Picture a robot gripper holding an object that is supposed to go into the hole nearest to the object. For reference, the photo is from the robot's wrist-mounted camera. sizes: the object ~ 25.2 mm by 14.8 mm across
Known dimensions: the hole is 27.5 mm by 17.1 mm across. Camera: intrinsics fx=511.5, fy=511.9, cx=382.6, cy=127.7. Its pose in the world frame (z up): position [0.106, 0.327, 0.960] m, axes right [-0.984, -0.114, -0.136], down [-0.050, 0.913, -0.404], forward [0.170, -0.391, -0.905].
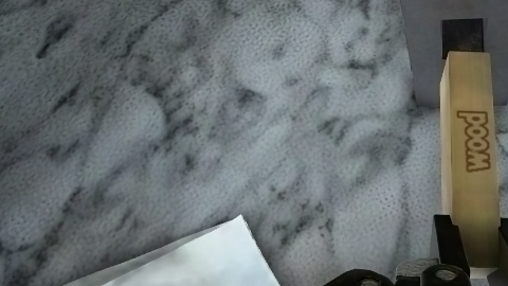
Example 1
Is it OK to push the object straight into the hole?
Not yet. Roll the object 8.9 deg anticlockwise, as seen from its back end. Then guide it straight in.
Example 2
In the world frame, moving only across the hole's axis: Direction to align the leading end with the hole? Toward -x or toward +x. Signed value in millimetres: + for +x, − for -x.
-0.2
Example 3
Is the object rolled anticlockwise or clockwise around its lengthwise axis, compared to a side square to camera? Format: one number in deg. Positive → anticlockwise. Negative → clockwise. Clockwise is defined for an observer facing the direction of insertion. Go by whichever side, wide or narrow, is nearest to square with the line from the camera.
-10.6
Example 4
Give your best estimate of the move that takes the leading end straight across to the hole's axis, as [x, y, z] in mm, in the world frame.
[-0.2, 0.0, 0.6]
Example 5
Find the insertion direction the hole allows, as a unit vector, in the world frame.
[0.07, -1.00, 0.00]
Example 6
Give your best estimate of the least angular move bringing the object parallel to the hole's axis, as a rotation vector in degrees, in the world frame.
[1, 0, -1]
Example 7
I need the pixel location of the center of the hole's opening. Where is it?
(463, 40)
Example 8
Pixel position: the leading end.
(463, 68)
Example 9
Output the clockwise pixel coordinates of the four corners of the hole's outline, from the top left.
(440, 19), (488, 18), (484, 58), (442, 59)
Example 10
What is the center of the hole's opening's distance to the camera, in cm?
20.2 cm
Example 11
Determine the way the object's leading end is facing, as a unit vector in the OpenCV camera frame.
[0.03, -0.92, 0.40]
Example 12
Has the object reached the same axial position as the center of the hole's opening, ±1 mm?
No
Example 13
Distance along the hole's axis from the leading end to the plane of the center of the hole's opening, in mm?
12.3 mm
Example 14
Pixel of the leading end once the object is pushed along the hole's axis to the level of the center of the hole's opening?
(462, 41)
